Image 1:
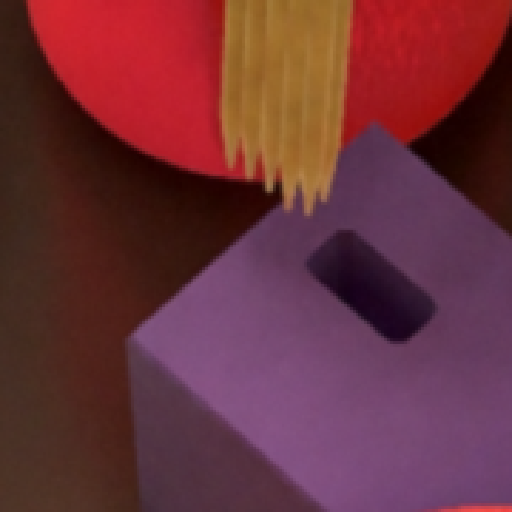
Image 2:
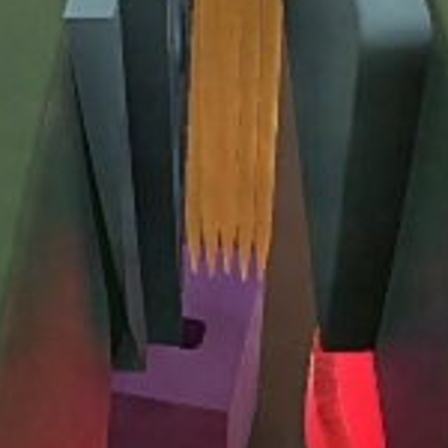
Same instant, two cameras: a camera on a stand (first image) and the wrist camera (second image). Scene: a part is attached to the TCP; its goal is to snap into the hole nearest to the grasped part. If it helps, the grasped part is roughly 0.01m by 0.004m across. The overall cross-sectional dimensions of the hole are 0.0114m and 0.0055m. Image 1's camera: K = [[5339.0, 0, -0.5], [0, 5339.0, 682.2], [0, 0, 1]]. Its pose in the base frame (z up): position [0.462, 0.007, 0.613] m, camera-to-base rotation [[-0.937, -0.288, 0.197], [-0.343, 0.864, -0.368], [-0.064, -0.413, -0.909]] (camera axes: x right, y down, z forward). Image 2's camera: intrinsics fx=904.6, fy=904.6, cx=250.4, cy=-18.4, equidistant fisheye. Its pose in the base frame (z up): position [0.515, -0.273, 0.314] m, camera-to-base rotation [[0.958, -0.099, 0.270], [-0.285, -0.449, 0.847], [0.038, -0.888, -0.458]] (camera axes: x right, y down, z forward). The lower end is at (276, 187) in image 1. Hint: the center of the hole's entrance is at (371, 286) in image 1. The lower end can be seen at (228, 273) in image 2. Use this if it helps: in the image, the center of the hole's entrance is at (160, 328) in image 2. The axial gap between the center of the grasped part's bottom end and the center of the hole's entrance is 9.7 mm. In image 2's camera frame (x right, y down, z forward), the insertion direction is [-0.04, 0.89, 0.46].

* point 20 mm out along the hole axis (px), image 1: (371, 165)
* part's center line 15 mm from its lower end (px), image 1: (282, 85)
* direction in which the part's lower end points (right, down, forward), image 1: [0.01, 0.46, 0.89]
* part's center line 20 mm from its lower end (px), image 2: (229, 156)
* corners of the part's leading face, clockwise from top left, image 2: (195, 262), (264, 267), (262, 284), (192, 279)
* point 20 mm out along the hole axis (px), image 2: (156, 217)
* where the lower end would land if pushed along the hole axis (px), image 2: (226, 324)
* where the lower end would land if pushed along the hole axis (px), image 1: (278, 245)
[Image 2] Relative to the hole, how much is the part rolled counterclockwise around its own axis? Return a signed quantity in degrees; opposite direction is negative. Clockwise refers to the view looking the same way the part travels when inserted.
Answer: 6
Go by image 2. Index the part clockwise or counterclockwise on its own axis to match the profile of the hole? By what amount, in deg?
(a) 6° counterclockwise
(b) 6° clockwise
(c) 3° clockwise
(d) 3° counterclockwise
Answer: b
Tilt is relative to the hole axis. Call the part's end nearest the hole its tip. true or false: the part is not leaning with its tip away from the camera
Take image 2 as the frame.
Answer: false
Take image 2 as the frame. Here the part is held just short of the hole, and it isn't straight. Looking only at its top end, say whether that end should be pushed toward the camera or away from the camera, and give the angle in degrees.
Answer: Away from the camera, 4°
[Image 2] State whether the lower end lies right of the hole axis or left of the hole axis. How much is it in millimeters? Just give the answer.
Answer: 8.6 mm right
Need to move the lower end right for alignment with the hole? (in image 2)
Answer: no
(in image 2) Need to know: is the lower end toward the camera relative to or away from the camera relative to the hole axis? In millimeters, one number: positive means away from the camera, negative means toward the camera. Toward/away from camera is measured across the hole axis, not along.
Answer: 0.9
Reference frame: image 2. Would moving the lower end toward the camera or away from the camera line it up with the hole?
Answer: toward
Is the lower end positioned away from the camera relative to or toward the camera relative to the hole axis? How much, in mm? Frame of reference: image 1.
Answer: 4.0 mm away
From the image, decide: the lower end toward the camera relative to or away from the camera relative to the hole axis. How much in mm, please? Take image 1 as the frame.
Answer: 4.0 mm away
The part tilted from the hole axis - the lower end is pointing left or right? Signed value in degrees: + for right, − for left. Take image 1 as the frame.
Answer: -3
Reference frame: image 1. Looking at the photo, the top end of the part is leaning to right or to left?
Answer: right
